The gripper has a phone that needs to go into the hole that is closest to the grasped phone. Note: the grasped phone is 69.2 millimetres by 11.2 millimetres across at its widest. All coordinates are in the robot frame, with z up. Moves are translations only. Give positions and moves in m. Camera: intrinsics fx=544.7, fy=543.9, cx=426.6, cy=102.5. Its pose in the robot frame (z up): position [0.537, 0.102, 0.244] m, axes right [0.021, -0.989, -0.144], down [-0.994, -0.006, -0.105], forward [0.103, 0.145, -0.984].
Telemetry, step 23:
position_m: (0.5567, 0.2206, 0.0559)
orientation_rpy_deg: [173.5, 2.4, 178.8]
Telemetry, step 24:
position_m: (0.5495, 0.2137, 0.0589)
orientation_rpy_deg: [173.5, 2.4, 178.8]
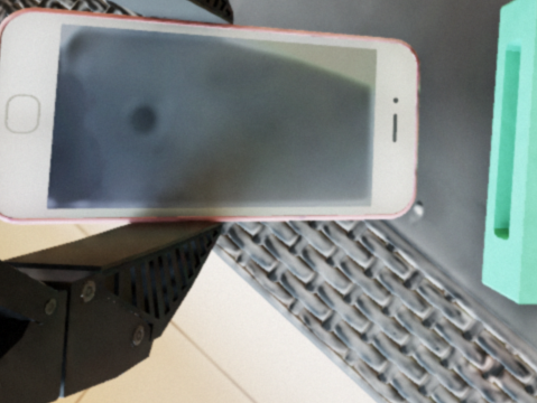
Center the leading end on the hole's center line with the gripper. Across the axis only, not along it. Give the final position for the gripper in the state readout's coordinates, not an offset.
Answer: (0.5475, 0.1993, 0.0878)

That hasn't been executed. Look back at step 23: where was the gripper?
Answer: (0.5567, 0.2206, 0.0559)

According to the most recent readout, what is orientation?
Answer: [173.5, 2.4, 178.8]

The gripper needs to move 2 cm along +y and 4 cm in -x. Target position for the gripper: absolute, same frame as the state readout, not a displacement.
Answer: (0.5095, 0.2337, 0.0589)
